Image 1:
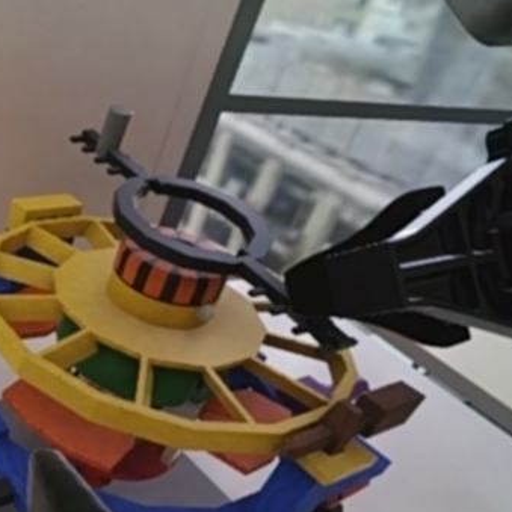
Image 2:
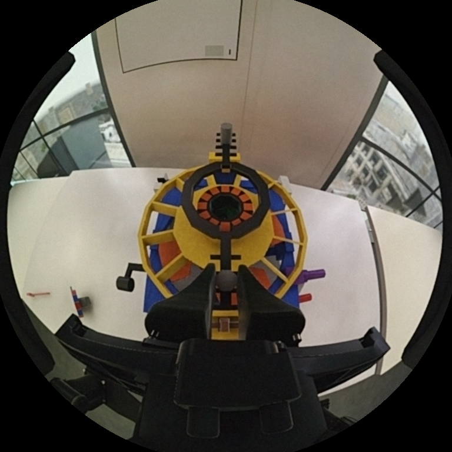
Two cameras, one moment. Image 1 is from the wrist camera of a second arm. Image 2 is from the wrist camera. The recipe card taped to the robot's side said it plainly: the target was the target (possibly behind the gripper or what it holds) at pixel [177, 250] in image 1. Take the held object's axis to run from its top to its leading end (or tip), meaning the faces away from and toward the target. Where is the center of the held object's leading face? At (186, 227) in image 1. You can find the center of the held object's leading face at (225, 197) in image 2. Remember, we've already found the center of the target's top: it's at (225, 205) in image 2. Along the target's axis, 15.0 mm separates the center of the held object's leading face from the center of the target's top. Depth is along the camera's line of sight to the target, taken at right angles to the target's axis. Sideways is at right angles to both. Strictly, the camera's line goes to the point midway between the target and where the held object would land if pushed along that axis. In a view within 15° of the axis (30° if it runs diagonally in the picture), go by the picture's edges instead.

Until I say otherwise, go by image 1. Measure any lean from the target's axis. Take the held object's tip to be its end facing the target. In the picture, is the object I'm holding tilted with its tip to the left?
Yes

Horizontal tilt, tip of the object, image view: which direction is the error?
Left

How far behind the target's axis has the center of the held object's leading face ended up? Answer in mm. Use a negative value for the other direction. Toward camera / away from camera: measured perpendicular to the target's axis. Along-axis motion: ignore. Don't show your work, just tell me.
-0.7

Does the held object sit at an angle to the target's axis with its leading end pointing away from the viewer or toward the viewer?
Away

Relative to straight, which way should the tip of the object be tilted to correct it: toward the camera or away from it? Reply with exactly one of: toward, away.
toward
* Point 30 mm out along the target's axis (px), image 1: (196, 201)
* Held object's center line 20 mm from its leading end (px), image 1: (202, 195)
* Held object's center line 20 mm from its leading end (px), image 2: (226, 185)
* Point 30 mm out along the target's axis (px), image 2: (227, 186)
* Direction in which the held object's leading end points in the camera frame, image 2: [-0.02, 0.38, 0.93]
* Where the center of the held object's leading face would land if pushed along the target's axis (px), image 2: (225, 206)
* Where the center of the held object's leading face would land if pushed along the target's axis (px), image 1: (177, 250)
